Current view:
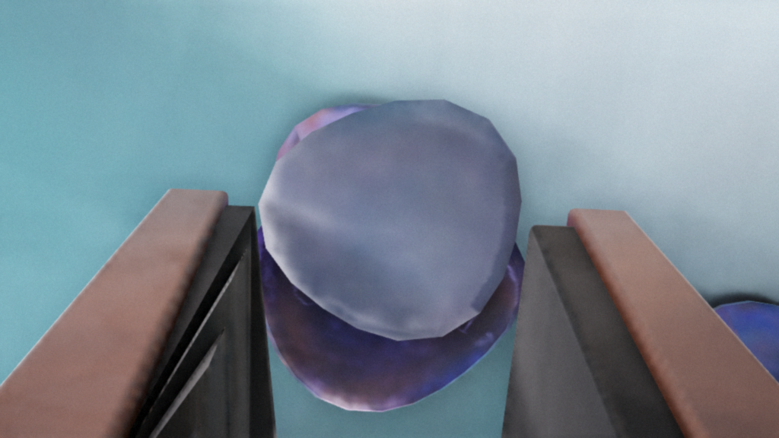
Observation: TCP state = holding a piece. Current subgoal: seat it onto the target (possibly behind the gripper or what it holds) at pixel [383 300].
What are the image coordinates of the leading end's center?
x=396, y=219

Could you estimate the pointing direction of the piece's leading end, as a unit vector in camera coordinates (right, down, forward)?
[-0.02, -0.38, 0.93]

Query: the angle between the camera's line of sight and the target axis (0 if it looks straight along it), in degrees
30°

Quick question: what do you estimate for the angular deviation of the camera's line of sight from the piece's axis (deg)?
22°

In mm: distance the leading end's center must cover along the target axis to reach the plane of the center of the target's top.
1.9 mm

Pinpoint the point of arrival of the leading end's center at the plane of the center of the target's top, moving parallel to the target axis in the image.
x=395, y=209

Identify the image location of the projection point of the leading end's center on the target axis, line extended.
x=383, y=312

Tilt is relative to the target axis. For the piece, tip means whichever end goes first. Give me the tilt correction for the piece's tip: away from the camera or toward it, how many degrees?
Toward the camera, 2°

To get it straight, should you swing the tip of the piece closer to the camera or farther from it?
closer

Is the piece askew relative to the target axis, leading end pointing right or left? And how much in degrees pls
0°

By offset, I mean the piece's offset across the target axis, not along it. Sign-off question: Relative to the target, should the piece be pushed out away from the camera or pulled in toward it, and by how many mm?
Out away from the camera, 8.3 mm

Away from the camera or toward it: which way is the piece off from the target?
toward
